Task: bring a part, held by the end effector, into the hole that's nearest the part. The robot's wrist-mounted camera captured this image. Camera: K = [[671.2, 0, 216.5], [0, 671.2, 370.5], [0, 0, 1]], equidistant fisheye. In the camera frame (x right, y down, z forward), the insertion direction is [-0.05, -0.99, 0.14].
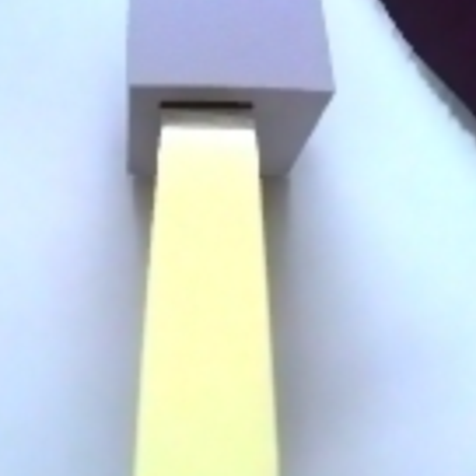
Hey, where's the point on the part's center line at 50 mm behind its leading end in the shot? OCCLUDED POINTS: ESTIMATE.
(208,236)

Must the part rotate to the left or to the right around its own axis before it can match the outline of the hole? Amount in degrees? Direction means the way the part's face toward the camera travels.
0 deg

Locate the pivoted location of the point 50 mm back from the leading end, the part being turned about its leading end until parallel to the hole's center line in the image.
(218,285)

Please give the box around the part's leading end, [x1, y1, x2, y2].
[163, 110, 254, 125]

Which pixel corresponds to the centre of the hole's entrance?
(206,105)

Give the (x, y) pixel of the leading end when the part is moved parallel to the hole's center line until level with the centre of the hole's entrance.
(208,104)

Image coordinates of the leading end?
(208,117)

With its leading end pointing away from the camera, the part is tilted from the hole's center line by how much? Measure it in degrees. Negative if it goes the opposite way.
27

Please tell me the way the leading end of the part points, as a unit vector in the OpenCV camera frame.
[0.00, -0.82, 0.58]

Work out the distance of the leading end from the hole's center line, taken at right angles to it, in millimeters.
0.6 mm
